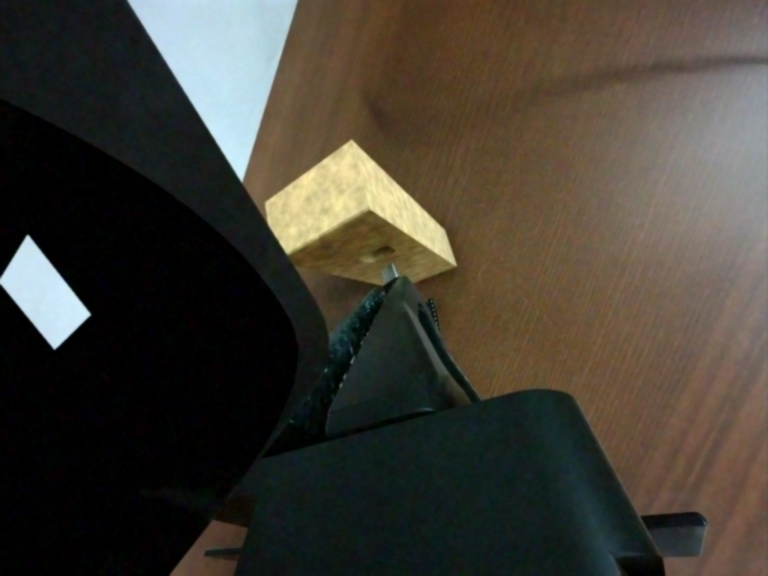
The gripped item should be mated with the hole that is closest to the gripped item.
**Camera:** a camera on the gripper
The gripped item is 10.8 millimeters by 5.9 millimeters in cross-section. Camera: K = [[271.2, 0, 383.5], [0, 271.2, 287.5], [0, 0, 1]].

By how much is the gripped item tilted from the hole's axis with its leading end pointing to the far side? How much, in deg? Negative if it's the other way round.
3
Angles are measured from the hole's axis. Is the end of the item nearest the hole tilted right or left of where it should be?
left
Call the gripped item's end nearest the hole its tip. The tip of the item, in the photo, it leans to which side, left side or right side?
left
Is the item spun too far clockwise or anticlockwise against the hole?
anticlockwise
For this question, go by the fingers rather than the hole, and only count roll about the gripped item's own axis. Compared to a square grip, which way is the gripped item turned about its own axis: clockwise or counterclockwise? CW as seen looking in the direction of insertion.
counterclockwise
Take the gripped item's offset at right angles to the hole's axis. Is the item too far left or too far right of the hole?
right
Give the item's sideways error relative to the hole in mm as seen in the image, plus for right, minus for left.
+2.9 mm
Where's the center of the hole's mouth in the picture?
(377, 254)
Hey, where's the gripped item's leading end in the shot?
(387, 267)
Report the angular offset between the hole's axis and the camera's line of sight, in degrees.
68
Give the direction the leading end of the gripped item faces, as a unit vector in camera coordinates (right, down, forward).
[-0.32, -0.90, 0.30]
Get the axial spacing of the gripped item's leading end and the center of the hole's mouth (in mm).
7.2
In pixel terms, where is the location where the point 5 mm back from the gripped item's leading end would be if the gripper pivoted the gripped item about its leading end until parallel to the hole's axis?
(390, 277)
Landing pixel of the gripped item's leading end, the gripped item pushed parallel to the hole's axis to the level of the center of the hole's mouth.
(383, 252)
